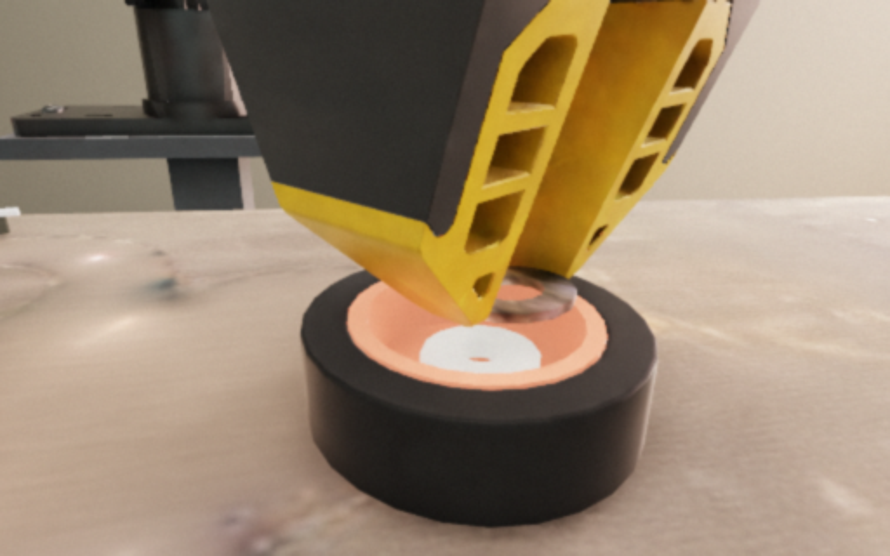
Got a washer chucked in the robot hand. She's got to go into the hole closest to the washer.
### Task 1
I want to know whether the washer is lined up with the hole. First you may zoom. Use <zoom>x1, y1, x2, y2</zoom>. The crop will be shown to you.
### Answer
<zoom>280, 106, 730, 556</zoom>
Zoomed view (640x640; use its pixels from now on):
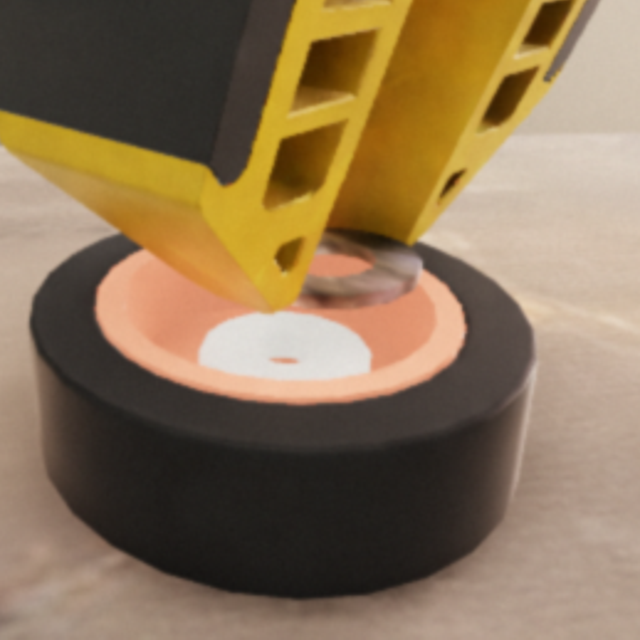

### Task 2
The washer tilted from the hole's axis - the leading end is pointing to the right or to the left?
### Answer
right

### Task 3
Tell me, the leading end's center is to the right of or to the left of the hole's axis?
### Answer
right

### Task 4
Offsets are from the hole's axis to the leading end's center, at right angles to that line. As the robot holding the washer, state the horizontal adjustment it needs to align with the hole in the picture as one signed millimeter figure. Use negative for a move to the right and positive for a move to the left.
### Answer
+7.2 mm

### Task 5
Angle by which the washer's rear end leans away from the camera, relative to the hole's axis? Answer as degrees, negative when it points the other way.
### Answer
1

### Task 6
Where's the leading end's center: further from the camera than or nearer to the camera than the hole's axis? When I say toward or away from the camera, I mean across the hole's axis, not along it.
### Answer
further

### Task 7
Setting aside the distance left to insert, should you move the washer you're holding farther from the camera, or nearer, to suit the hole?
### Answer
Nearer
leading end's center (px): (330, 271)
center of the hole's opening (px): (278, 296)
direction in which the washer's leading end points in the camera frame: [0.03, 0.93, 0.36]
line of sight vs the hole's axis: 65°
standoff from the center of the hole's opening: 1.4 mm
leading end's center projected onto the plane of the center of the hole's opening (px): (329, 279)
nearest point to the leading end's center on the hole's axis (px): (278, 287)
